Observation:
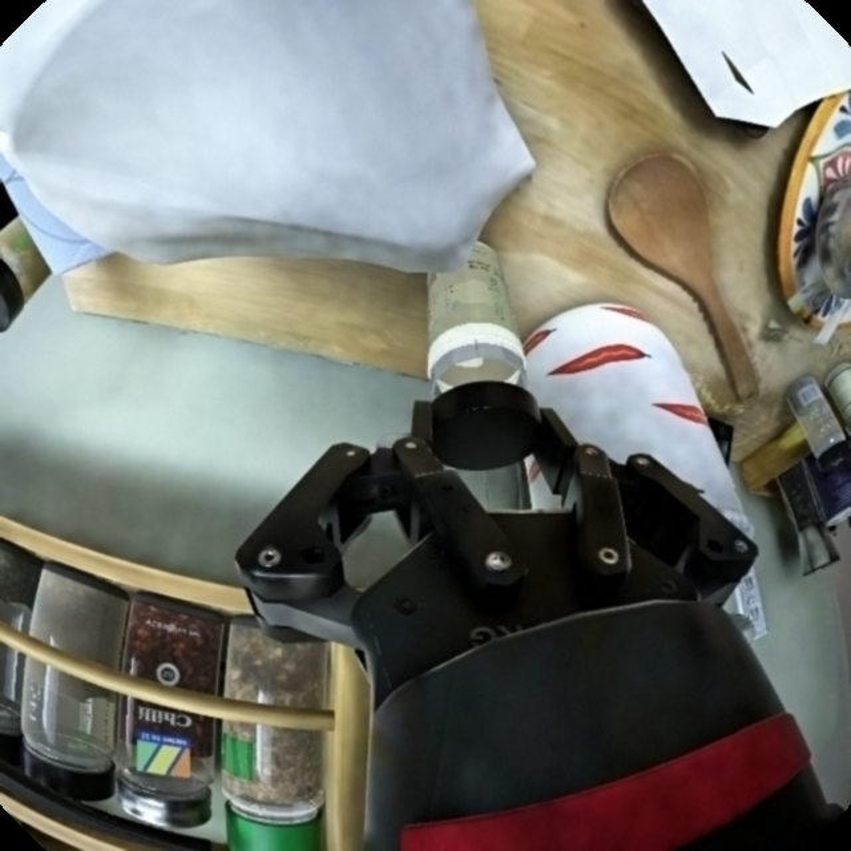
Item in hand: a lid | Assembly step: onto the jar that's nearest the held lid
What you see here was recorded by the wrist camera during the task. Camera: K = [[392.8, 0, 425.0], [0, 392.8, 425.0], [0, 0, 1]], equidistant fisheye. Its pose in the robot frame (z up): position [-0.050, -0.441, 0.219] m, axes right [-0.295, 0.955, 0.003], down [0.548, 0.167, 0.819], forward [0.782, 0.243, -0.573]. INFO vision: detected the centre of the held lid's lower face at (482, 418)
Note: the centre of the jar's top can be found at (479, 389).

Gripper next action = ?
Shift the lid 2 mm towards the camera. Then guide it straight on.

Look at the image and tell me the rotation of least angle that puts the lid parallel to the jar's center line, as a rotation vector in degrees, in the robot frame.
[1, 0, 0]

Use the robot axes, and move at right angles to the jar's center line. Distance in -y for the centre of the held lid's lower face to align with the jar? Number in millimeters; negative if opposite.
1

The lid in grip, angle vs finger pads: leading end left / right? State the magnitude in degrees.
Left, 1 degree

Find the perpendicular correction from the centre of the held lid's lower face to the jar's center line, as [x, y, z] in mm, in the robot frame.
[-1.8, -0.7, 0.0]

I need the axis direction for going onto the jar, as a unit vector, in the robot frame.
[0.00, 0.00, -1.00]
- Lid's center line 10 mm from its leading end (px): (484, 437)
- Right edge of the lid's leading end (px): (539, 411)
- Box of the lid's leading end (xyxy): [424, 380, 538, 448]
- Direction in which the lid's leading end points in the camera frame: [-0.01, -0.82, 0.57]
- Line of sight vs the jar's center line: 50 degrees
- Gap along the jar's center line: 15 mm
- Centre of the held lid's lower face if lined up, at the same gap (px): (482, 415)
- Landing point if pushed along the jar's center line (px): (479, 392)
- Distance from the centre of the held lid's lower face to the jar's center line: 2 mm
